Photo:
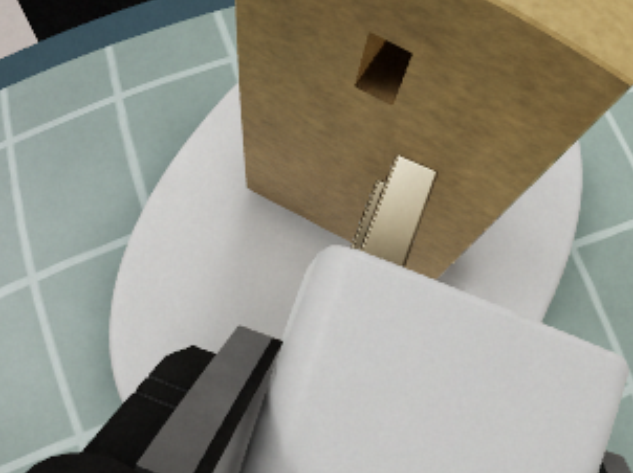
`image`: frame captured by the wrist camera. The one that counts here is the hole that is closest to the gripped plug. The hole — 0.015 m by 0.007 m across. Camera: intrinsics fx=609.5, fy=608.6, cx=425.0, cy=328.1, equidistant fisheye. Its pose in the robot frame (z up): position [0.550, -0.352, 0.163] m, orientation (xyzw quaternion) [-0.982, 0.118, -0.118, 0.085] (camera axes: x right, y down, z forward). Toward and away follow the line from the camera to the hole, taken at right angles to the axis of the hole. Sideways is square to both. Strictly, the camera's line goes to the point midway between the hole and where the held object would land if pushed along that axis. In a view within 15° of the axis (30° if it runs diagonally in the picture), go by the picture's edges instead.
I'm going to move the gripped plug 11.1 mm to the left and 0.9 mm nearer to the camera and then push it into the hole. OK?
No. Swing the gripped plug's rear end 9 degrees to the left and 7 degrees nearer to the camera, pivoting on its leading end. Twist it 6 degrees anticlockwise, as seen from its rear end. Then make that move, and push it straight in.
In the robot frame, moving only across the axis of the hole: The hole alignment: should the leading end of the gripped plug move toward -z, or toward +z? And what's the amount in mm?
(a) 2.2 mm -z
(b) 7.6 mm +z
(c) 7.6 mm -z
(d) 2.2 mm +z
d
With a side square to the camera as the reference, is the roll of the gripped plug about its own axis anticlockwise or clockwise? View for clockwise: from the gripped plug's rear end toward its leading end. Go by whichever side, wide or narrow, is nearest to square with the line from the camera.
clockwise
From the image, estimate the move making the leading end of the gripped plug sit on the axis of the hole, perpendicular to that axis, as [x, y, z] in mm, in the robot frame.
[-8.3, 7.0, 2.2]
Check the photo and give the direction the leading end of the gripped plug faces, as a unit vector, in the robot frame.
[0.53, 0.84, 0.13]
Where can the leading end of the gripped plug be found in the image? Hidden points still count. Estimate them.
x=405, y=175
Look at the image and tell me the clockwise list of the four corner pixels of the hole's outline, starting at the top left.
x=369, y=31, x=413, y=53, x=392, y=106, x=354, y=86
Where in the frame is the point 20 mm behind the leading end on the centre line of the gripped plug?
x=358, y=305
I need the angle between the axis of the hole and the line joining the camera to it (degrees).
55
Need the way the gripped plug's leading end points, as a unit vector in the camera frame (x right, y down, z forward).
[0.32, -0.94, 0.12]
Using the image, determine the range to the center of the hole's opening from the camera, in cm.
9.4 cm
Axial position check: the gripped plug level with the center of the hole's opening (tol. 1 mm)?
no
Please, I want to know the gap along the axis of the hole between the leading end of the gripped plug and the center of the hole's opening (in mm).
13.1
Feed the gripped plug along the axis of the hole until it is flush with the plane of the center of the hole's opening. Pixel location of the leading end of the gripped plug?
x=442, y=110
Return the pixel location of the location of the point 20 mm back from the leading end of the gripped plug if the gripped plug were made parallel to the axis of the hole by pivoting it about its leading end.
x=340, y=293
